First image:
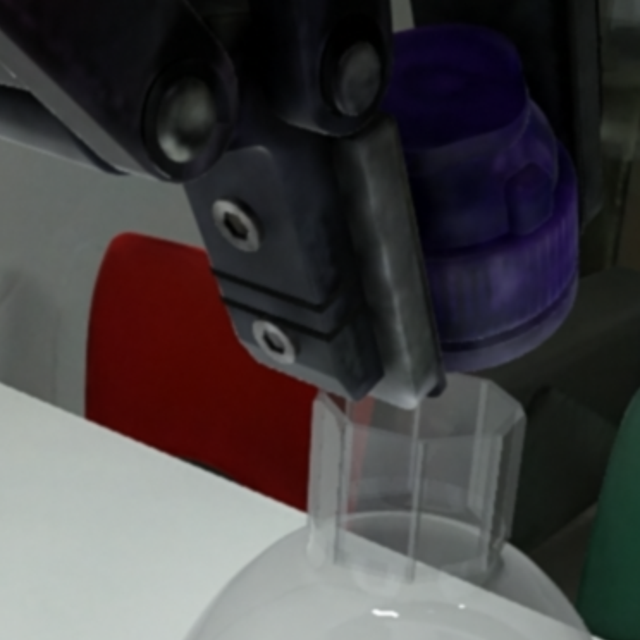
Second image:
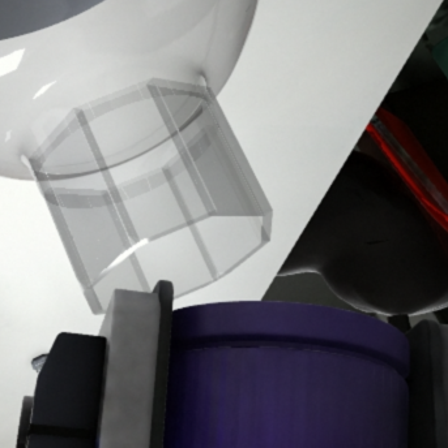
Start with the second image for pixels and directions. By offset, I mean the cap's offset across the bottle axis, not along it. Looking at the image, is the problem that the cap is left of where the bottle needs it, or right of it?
It's right of it.

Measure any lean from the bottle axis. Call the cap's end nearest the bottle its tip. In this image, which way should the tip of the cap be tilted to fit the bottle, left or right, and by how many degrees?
Left, 27 degrees

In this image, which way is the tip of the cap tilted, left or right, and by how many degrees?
Right, 27 degrees

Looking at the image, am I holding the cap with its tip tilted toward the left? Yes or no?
No
